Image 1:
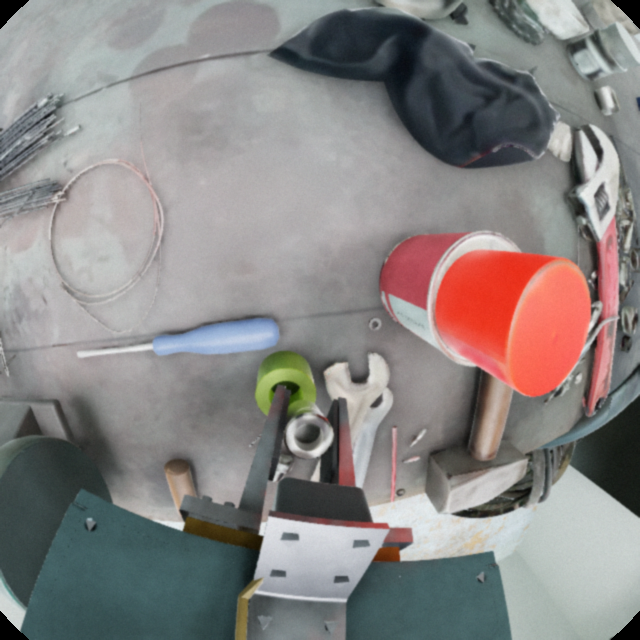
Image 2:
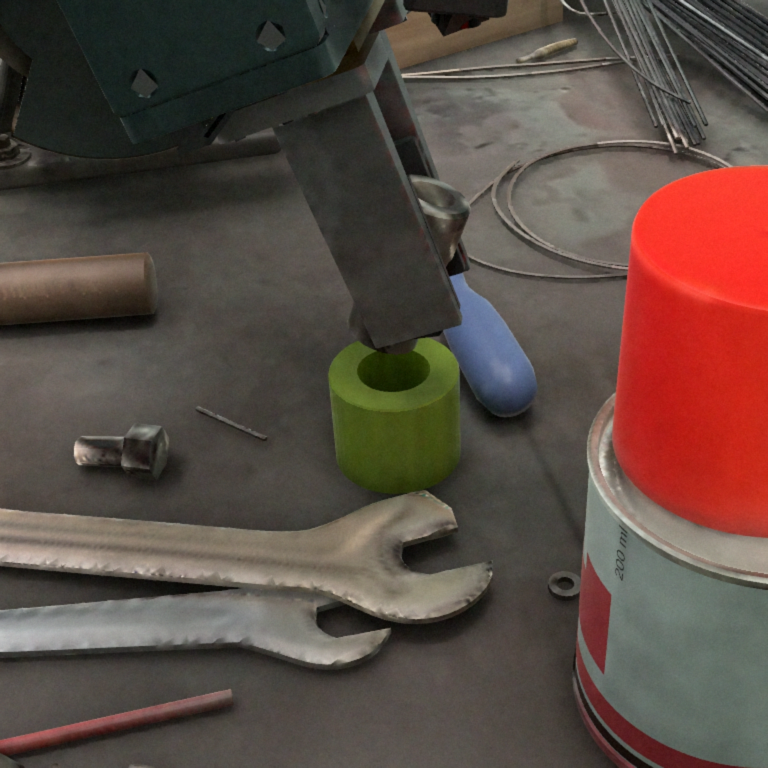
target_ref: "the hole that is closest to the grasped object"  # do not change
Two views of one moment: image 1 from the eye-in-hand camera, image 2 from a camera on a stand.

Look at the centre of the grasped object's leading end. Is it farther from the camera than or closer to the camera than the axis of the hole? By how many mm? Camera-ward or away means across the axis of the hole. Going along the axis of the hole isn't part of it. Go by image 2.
9.2 mm closer
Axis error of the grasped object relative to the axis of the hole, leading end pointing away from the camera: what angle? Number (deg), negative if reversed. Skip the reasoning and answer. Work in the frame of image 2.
-2
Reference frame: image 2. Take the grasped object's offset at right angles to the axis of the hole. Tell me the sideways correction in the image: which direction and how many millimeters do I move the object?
Right, 2.7 mm
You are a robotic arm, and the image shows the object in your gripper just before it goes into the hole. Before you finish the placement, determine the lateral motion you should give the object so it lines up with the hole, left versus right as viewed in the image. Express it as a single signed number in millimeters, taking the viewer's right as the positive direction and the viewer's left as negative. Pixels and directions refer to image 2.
+2.7 mm
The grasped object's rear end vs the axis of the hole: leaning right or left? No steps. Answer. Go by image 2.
right
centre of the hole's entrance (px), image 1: (285, 396)
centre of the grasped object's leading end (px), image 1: (302, 416)
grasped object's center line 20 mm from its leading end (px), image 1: (305, 424)
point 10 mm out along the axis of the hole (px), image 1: (286, 404)
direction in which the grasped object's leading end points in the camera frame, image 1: [-0.12, 0.12, 0.98]
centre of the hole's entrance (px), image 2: (393, 369)
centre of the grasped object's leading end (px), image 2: (381, 332)
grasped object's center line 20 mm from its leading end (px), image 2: (404, 272)
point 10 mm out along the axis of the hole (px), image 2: (392, 341)
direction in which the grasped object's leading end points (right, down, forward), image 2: [-0.30, 0.78, 0.54]
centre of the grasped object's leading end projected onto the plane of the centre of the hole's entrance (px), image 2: (385, 389)
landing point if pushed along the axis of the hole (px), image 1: (300, 400)
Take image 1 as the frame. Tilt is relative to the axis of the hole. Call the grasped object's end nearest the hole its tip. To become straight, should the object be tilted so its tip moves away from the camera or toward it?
It should be tilted so its tip moves toward the camera.
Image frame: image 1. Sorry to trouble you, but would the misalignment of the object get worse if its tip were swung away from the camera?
Yes
